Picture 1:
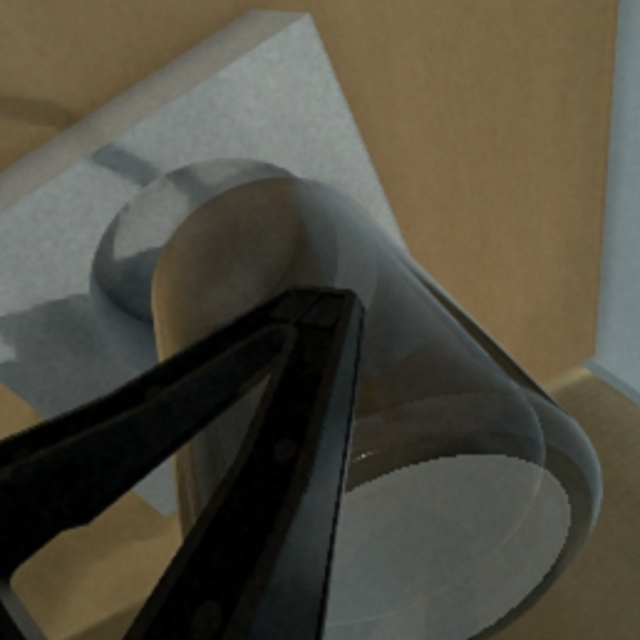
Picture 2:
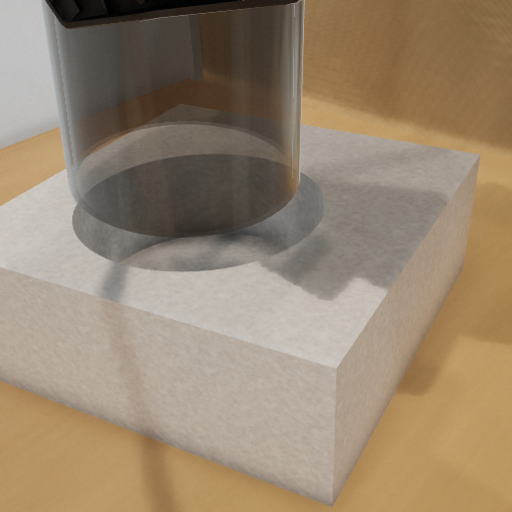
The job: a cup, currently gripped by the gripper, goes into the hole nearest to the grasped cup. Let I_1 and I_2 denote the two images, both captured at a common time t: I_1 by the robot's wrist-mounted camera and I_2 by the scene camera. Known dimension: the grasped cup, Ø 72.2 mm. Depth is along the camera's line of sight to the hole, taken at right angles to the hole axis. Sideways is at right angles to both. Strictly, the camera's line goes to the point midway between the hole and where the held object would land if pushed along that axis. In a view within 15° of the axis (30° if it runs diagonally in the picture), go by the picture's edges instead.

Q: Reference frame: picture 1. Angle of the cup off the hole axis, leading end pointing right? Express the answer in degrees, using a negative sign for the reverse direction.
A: 5
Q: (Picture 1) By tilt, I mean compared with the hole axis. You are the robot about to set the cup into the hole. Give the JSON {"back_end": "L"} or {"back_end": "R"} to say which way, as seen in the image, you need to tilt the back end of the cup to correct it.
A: {"back_end": "R"}
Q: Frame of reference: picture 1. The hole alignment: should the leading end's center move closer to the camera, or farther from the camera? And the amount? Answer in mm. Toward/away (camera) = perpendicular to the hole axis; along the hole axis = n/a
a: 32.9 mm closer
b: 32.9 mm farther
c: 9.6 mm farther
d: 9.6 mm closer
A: d
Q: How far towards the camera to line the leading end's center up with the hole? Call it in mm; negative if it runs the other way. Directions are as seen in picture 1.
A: 9.6
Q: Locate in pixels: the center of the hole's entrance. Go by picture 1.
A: (222, 282)
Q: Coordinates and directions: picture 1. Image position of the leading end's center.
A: (272, 291)
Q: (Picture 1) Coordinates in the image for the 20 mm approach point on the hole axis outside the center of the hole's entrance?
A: (242, 318)
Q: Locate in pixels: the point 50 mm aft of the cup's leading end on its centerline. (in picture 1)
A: (331, 411)
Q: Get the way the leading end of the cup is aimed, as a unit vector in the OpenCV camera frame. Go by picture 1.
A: [-0.19, -0.43, 0.88]
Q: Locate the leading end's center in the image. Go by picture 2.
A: (186, 172)
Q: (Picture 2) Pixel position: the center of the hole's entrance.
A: (200, 204)
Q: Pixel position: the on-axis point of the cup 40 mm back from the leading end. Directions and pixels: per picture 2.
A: (178, 45)
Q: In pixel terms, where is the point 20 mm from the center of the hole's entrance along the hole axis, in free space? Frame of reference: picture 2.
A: (194, 141)
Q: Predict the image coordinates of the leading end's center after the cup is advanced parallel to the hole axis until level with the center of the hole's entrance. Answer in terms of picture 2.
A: (187, 184)
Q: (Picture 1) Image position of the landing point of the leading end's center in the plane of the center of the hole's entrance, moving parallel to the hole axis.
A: (267, 284)
